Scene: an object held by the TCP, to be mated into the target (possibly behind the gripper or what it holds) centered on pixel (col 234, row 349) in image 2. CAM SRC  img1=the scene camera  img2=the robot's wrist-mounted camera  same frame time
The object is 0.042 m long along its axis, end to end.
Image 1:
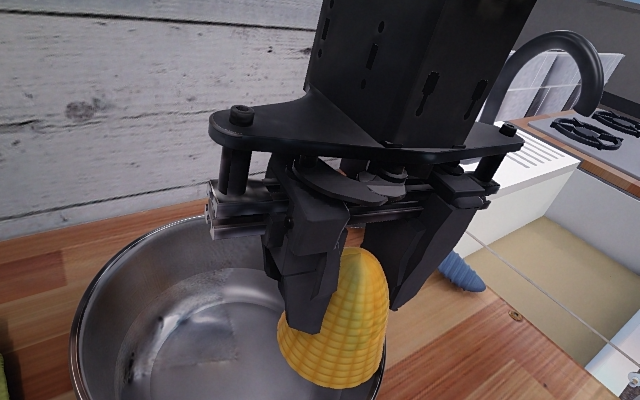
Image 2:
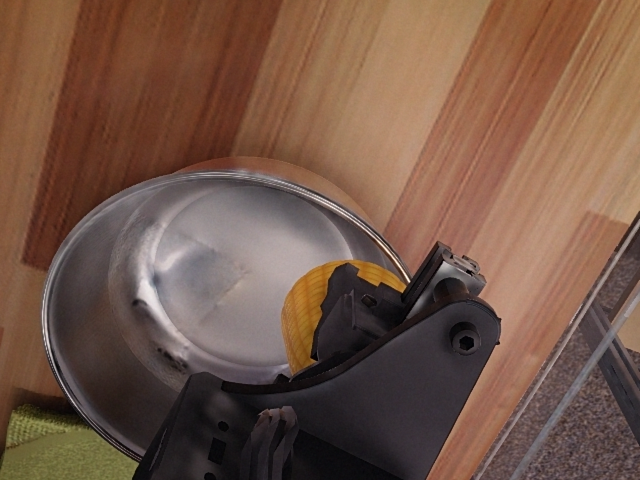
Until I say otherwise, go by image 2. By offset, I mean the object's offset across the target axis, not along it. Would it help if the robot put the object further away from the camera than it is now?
Yes
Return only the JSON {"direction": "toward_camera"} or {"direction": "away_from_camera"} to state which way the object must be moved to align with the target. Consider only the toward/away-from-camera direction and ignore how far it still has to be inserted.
{"direction": "away_from_camera"}
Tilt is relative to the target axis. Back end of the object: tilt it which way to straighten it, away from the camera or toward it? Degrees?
Away from the camera, 5°
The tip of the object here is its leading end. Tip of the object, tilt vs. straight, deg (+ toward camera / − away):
-5°
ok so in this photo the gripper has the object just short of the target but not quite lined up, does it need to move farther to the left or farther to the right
farther to the left
